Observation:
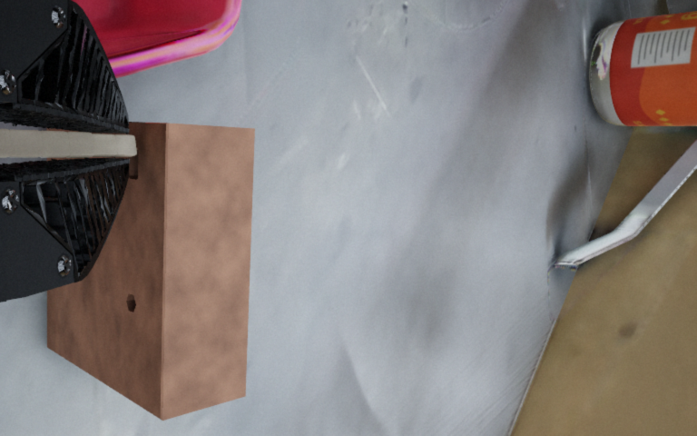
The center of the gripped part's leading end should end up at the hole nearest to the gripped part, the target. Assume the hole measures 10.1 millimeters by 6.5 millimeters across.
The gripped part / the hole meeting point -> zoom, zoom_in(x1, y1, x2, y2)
zoom_in(10, 70, 190, 250)
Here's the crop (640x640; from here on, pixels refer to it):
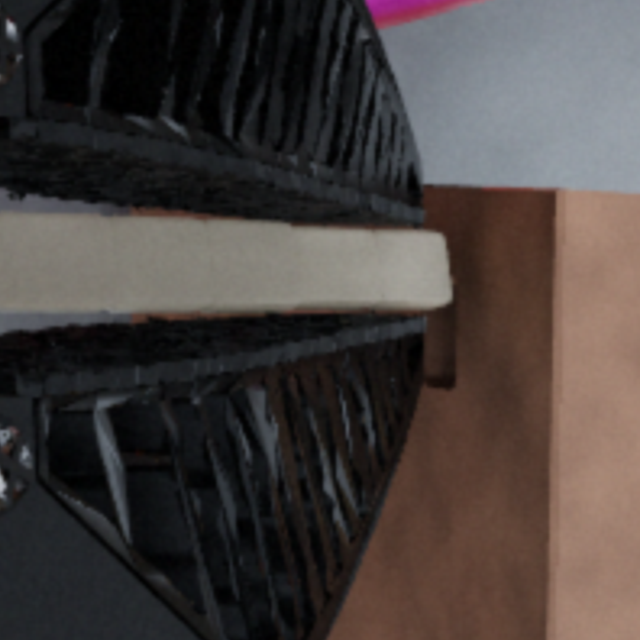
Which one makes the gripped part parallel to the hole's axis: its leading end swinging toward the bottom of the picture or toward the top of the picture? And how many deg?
1 degree down
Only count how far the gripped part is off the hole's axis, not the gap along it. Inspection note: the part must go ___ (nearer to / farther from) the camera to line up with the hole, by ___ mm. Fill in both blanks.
Farther from, 2.8 mm
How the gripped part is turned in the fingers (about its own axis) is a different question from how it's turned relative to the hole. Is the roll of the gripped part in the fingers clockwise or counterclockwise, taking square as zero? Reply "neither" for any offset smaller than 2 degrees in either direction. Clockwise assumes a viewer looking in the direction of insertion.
Counterclockwise
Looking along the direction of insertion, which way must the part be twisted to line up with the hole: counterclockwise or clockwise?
clockwise
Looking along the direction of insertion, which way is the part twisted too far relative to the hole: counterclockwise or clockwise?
counterclockwise
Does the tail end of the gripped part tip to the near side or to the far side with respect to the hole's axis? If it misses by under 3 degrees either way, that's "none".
Near side
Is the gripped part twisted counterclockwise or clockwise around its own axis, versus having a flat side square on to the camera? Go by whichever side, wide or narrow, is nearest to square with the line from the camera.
Counterclockwise
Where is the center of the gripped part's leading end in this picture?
(440, 271)
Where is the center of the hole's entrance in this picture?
(438, 331)
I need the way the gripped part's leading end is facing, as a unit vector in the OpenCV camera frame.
[0.65, -0.06, 0.76]
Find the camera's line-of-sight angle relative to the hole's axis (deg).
62
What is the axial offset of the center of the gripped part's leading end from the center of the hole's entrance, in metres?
0.0013
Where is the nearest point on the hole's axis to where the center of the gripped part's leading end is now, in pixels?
(425, 331)
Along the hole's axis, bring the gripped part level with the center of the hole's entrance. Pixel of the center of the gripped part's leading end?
(453, 271)
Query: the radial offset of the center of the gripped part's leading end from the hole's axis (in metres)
0.0060
